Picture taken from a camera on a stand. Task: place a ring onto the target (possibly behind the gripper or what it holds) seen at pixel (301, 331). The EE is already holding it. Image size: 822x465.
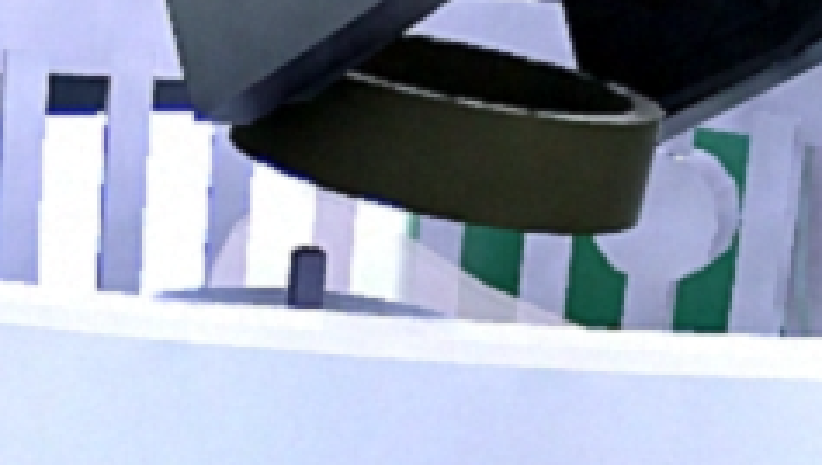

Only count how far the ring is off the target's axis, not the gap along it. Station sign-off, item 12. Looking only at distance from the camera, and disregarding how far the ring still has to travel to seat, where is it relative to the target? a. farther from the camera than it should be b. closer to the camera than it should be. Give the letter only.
a
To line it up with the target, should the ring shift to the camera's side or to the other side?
the camera's side
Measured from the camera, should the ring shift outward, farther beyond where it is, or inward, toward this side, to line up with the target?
Inward
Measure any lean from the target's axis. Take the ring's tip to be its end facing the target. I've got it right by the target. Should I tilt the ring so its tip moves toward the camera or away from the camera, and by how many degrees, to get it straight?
Tip toward the camera, 2°
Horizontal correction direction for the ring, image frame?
left
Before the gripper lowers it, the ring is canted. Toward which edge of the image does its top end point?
Right
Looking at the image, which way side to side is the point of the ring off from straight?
Left
